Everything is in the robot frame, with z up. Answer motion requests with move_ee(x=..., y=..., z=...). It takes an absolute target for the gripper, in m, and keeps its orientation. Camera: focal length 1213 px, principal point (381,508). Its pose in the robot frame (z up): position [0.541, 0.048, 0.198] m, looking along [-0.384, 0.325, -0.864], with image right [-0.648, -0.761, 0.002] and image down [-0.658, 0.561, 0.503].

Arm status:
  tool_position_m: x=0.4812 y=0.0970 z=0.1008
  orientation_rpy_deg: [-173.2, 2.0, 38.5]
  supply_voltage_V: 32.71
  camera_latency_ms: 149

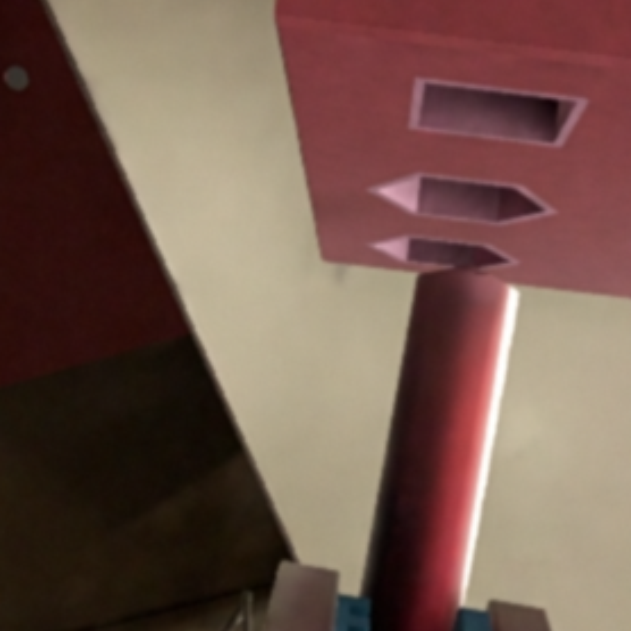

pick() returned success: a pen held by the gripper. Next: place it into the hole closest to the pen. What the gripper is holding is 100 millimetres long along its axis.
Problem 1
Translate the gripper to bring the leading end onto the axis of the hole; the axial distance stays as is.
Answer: move_ee(x=0.4847, y=0.0965, z=0.1058)
